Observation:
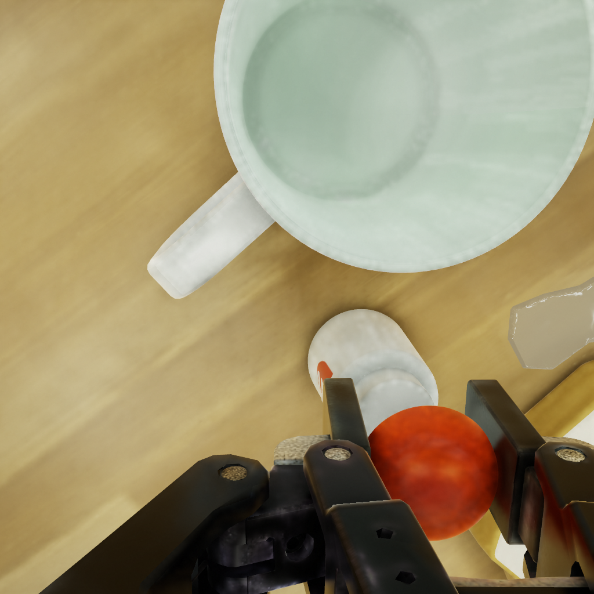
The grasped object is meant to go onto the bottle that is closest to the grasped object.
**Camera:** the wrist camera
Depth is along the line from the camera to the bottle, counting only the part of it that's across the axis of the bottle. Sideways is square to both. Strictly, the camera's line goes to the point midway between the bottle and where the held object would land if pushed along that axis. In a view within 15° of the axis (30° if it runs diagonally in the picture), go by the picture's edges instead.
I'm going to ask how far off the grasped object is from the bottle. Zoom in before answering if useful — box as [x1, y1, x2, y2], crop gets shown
[280, 280, 560, 560]
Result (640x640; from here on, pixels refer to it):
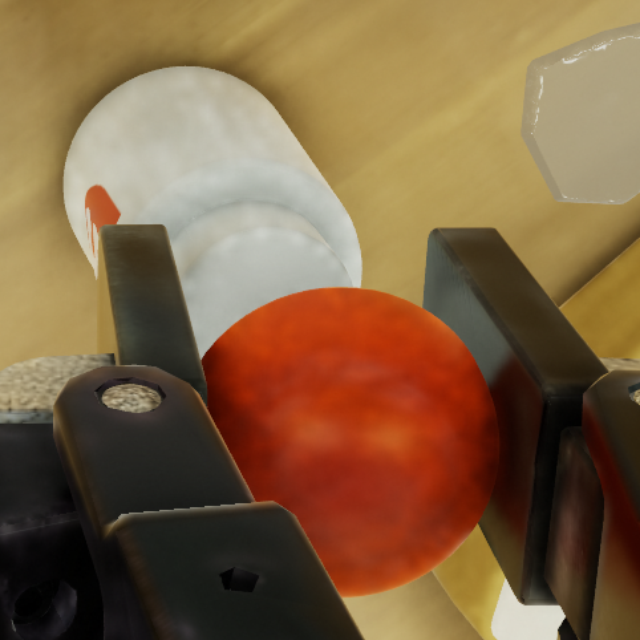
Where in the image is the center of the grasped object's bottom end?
(331, 425)
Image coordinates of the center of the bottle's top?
(264, 319)
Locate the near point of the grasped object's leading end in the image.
(257, 304)
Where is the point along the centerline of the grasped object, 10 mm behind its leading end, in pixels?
(353, 483)
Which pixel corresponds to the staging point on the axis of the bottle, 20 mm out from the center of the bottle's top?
(313, 400)
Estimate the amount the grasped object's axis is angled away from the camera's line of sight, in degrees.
32°
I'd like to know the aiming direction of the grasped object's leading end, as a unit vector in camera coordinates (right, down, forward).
[-0.02, -0.28, 0.96]
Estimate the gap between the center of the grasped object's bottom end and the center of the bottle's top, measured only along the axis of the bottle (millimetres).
29 mm
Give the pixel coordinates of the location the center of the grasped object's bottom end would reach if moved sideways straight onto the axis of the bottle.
(340, 443)
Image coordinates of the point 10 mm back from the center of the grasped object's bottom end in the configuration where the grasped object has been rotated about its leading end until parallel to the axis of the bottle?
(363, 478)
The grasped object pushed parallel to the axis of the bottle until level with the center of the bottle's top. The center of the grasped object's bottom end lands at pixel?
(257, 304)
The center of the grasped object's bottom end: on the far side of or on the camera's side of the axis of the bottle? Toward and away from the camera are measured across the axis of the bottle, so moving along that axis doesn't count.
Camera's side
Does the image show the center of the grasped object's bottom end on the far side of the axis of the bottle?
No
